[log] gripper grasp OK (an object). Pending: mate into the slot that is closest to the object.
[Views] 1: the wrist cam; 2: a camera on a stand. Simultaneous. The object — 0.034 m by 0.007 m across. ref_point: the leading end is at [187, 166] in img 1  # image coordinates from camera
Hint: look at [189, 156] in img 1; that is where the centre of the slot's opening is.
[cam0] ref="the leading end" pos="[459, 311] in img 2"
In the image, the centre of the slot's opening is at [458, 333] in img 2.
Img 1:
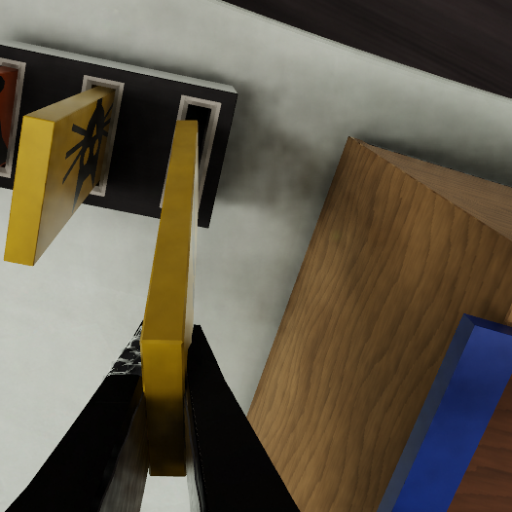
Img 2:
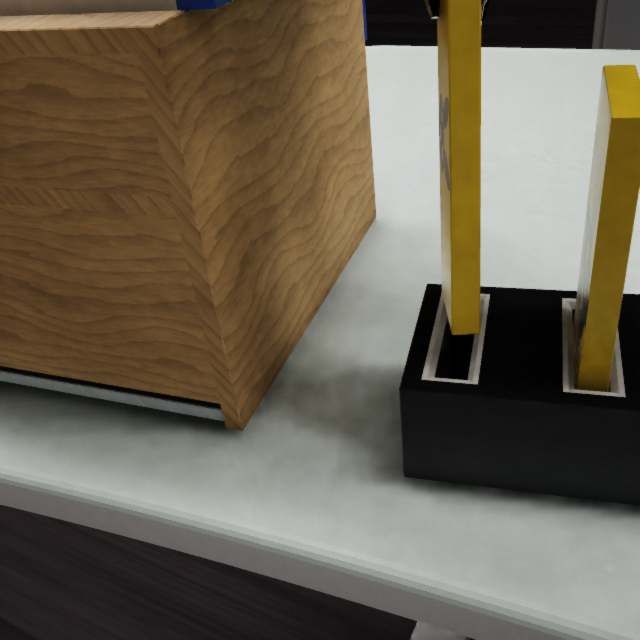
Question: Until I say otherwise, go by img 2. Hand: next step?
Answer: Tilt the object's back end 13.5° towards the camera, pivoting on its leading end. Roll it 11.4° clockwise, as seen from its back end. Shift the object 2.0 mm towards the camera. Then push it straight in.
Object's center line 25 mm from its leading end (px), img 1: [184, 205]
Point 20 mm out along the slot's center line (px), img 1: [187, 170]
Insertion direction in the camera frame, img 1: [0.01, -0.19, 0.98]
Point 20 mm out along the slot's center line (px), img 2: [458, 270]
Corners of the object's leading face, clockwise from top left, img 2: [441, 291], [466, 290], [480, 334], [451, 335]
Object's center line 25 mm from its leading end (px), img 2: [458, 220]
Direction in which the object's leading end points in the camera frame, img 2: [0.08, 0.93, 0.35]
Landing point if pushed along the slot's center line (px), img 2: [459, 329]
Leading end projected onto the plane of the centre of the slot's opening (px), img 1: [188, 161]
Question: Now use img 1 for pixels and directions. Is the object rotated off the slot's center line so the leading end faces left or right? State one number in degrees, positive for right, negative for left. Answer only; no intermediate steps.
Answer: +0.6
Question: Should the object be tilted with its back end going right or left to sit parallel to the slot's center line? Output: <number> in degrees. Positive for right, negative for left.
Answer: +0.6
